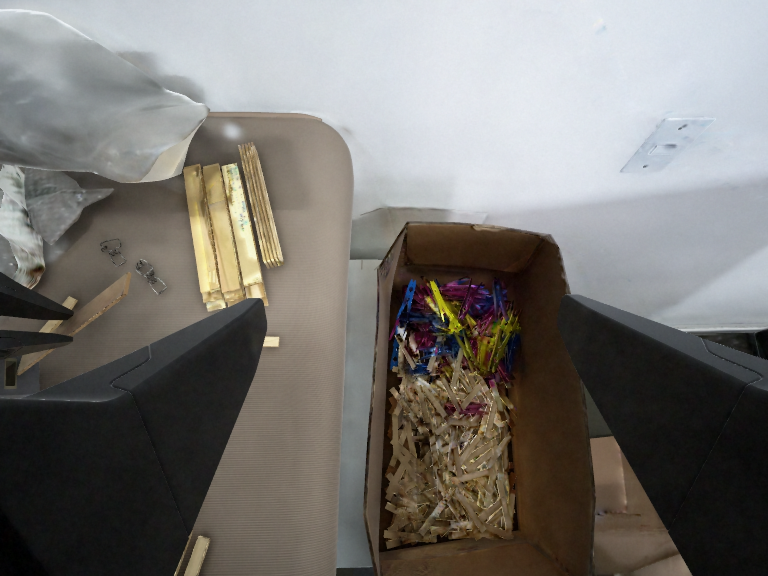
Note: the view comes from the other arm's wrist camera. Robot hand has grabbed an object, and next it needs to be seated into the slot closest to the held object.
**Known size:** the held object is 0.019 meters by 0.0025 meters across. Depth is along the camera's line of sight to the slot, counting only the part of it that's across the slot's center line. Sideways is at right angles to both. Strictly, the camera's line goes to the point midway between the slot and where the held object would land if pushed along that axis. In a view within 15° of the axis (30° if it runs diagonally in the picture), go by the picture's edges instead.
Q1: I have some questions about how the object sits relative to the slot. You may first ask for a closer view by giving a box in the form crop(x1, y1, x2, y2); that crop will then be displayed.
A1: crop(0, 320, 100, 420)
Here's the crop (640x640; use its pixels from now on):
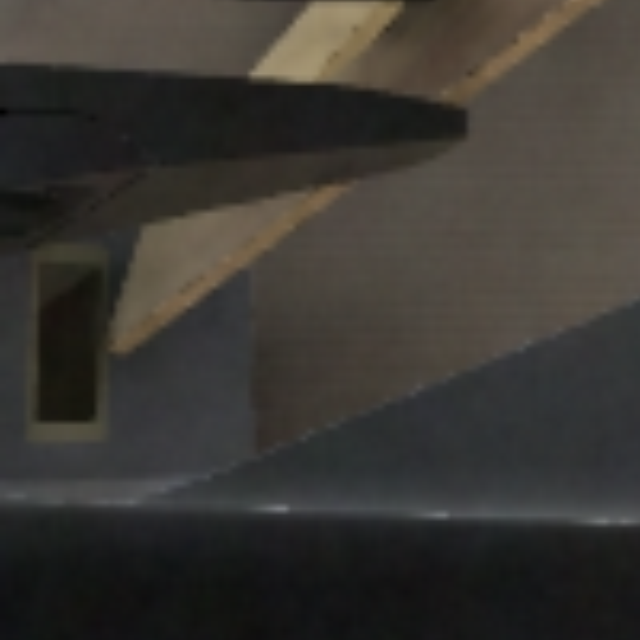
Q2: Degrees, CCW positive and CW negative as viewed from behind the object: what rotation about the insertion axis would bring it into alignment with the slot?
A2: 11.6°
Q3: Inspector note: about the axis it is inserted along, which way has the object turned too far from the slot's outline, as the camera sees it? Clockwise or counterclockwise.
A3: clockwise
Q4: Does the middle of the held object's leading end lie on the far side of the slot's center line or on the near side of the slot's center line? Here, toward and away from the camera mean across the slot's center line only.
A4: Far side
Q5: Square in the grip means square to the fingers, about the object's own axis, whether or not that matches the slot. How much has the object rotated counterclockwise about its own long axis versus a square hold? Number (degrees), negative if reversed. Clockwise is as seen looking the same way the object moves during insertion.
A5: -9.4
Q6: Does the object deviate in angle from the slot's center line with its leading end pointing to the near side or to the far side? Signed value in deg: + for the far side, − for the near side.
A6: 6.8
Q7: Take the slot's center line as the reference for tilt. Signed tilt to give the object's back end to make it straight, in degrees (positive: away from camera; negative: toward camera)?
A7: +6.8°
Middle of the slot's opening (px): (68, 341)
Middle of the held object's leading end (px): (135, 287)
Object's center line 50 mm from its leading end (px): (305, 156)
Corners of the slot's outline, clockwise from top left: (38, 262), (100, 263), (98, 421), (34, 422)
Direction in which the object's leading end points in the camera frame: [-0.82, 0.42, 0.39]
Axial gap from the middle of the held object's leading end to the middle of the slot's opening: 9.5 mm
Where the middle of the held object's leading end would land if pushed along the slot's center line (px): (96, 315)
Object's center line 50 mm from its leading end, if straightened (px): (351, 134)
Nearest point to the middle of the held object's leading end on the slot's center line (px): (107, 313)
